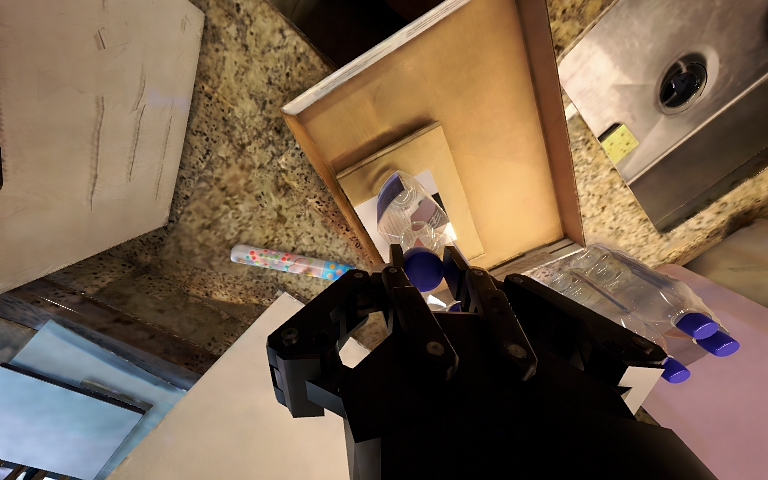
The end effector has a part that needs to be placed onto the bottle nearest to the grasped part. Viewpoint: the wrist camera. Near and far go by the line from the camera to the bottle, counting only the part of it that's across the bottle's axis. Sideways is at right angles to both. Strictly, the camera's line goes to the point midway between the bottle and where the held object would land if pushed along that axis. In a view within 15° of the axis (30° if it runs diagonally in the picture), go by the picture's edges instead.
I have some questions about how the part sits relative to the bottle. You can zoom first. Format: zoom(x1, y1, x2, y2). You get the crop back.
zoom(380, 220, 480, 320)
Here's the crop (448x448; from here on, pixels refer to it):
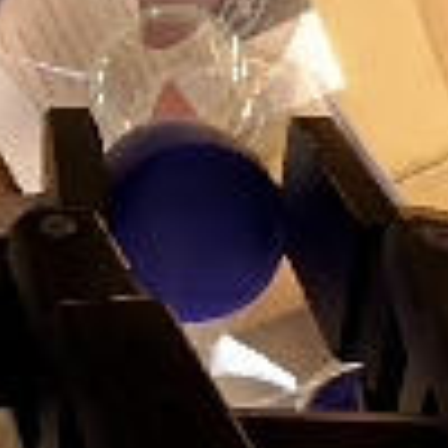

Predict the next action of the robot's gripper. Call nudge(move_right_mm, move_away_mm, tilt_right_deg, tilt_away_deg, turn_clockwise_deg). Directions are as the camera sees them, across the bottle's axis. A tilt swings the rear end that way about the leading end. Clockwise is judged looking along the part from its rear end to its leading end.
nudge(6.6, -3.2, -5, 16, 0)
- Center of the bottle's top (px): (184, 120)
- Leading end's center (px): (173, 199)
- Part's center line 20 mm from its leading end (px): (194, 233)
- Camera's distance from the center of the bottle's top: 20.0 cm
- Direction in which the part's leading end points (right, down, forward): [-0.02, -0.16, 0.99]
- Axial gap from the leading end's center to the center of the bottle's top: 19.5 mm
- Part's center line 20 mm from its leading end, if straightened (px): (195, 266)
